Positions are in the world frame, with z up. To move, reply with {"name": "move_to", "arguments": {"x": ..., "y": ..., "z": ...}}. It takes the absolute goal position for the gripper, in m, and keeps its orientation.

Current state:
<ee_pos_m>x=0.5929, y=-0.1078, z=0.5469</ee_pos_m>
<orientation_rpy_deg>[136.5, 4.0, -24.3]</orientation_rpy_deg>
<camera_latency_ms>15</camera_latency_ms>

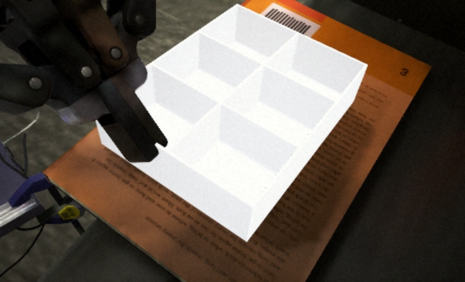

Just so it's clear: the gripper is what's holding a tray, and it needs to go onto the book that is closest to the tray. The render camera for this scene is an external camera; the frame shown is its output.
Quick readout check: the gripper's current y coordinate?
-0.1078 m
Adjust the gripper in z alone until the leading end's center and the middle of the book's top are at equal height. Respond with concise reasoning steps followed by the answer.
Now at x=0.5929, y=-0.1078, z=0.5469
Move by x=0.0000, y=0.0000, z=-0.0098
x: 0.5929 + 0.0000 = 0.5929
y: -0.1078 + 0.0000 = -0.1078
z: 0.5469 - 0.0098 = 0.5371
Answer: {"name": "move_to", "arguments": {"x": 0.5929, "y": -0.1078, "z": 0.5371}}
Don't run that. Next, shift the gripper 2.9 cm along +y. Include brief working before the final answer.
Now at x=0.5929, y=-0.1078, z=0.5469
Move by x=0.0000, y=0.0290, z=0.0000
x: 0.5929 + 0.0000 = 0.5929
y: -0.1078 + 0.0290 = -0.0788
z: 0.5469 + 0.0000 = 0.5469
Answer: {"name": "move_to", "arguments": {"x": 0.5929, "y": -0.0788, "z": 0.5469}}
